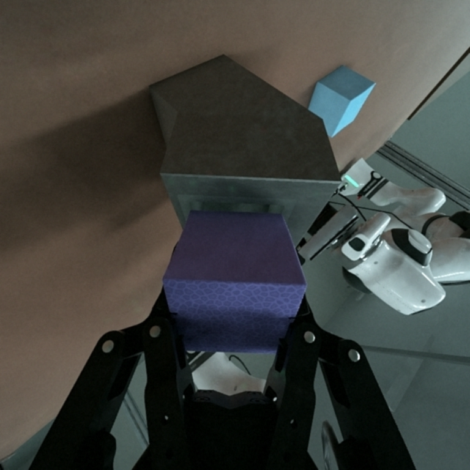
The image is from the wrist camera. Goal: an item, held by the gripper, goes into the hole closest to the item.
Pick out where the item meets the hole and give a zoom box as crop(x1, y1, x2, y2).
crop(120, 120, 350, 350)
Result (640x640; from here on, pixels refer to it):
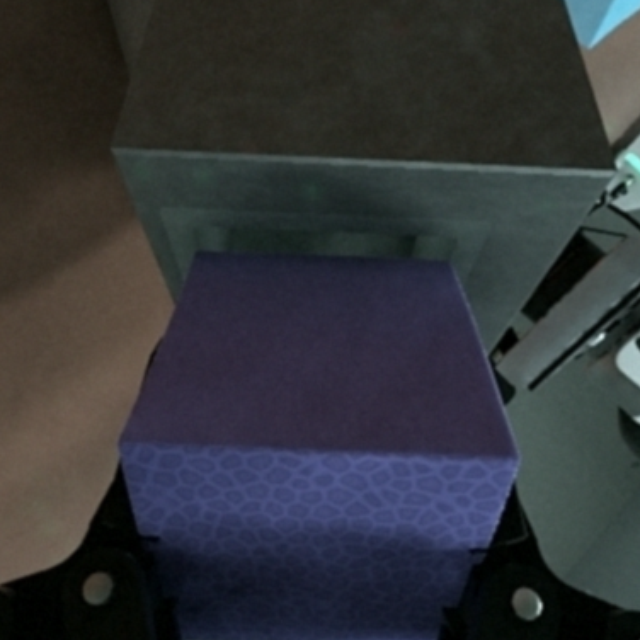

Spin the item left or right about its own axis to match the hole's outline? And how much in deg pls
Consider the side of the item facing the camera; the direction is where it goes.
0°

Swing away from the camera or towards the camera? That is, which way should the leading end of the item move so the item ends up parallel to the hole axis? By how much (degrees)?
Towards, 26°

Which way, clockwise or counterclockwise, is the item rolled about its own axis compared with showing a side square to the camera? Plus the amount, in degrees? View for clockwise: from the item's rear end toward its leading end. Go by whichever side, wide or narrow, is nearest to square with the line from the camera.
Clockwise, 1°

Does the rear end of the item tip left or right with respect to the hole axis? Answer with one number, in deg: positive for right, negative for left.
+1
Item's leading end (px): (318, 355)
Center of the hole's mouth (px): (321, 301)
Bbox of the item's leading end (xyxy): [194, 248, 451, 439]
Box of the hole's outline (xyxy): [190, 225, 459, 353]
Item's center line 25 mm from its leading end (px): (317, 423)
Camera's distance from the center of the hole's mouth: 15.3 cm
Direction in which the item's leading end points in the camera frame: [0.01, -0.57, 0.82]
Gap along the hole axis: 17 mm
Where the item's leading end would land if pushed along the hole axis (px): (320, 300)
